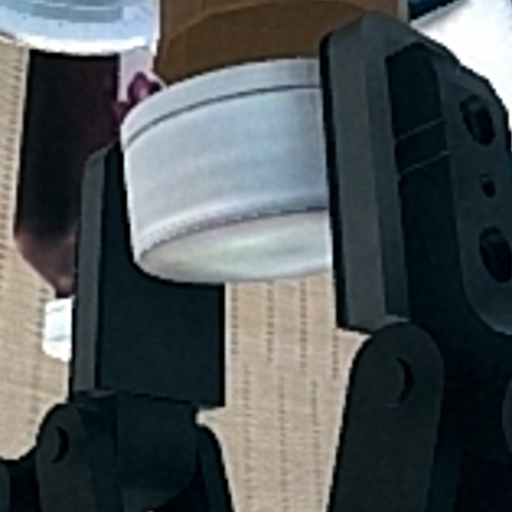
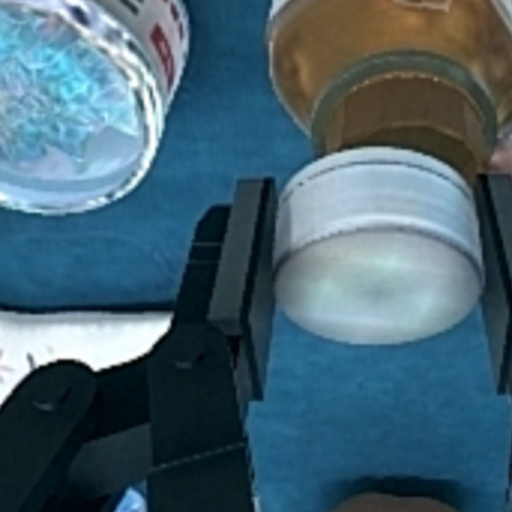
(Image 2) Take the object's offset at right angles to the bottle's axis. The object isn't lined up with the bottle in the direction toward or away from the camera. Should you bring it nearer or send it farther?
Nearer
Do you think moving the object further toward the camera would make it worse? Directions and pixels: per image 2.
No
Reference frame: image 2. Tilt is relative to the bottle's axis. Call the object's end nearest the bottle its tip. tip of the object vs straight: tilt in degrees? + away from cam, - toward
-7°
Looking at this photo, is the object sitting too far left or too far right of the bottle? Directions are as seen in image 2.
It's sitting too far left.
